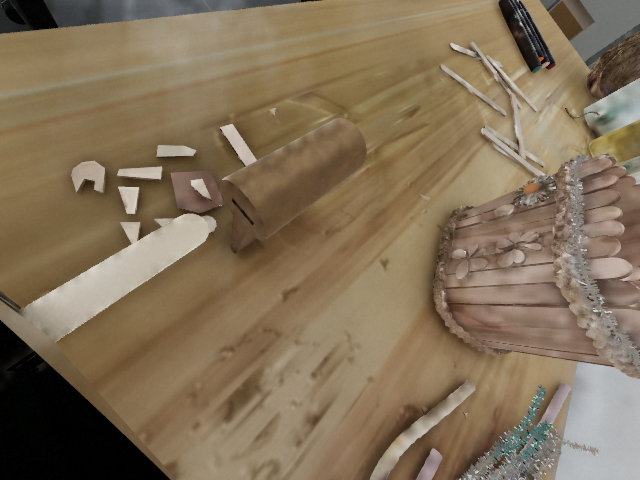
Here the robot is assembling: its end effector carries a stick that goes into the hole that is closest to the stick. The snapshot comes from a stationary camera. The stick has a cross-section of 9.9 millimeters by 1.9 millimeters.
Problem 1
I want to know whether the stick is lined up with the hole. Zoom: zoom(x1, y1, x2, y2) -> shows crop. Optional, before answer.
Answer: zoom(70, 80, 320, 330)
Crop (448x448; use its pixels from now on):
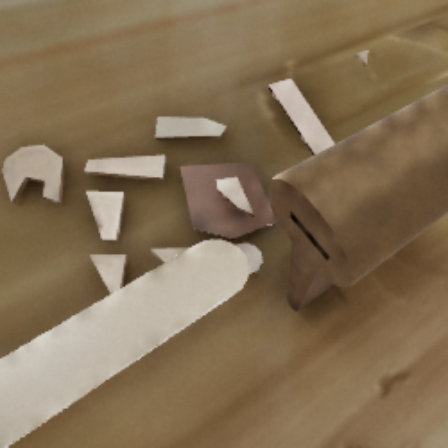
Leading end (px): [242, 252]
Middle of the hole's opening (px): [309, 236]
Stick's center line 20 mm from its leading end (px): [124, 326]
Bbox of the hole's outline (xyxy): [289, 210, 329, 261]
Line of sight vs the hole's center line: 72°
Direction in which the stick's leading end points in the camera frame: [0.66, -0.59, 0.46]
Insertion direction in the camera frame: [0.66, -0.58, 0.47]
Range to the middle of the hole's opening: 8.1 cm
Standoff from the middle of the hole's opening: 10.7 mm
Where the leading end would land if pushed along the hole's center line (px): [294, 221]

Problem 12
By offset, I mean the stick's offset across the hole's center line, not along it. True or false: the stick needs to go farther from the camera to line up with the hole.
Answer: False

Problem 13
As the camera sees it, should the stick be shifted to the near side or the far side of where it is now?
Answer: the near side

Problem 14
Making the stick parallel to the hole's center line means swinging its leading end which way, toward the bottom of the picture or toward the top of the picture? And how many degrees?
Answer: Down, 1°
